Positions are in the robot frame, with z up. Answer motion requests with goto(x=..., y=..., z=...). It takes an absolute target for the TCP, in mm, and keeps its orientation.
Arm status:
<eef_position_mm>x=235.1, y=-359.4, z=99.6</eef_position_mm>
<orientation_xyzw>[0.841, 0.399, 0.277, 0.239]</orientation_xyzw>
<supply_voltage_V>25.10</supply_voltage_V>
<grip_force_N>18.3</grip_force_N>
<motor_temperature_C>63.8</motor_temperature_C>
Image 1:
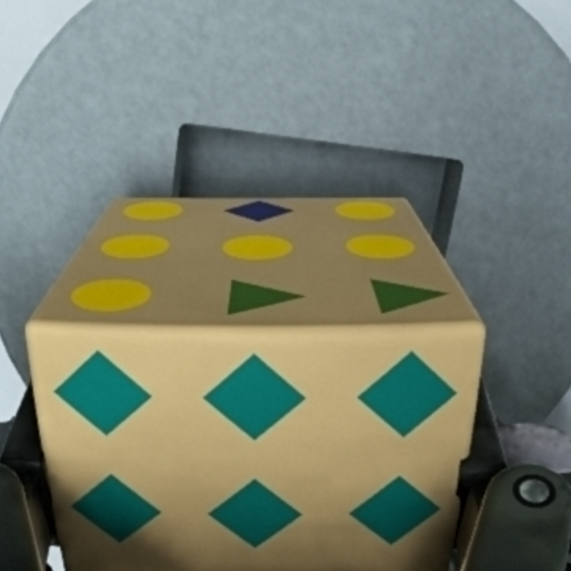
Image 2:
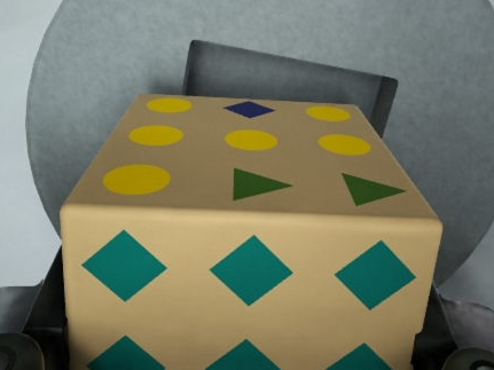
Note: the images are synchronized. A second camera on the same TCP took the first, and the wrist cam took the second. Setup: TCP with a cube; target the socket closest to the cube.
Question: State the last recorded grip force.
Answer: 18.3 N
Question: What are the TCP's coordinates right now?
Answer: x=235.1, y=-359.4, z=99.6
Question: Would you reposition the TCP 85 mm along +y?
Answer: goto(x=235.1, y=-274.4, z=99.6)
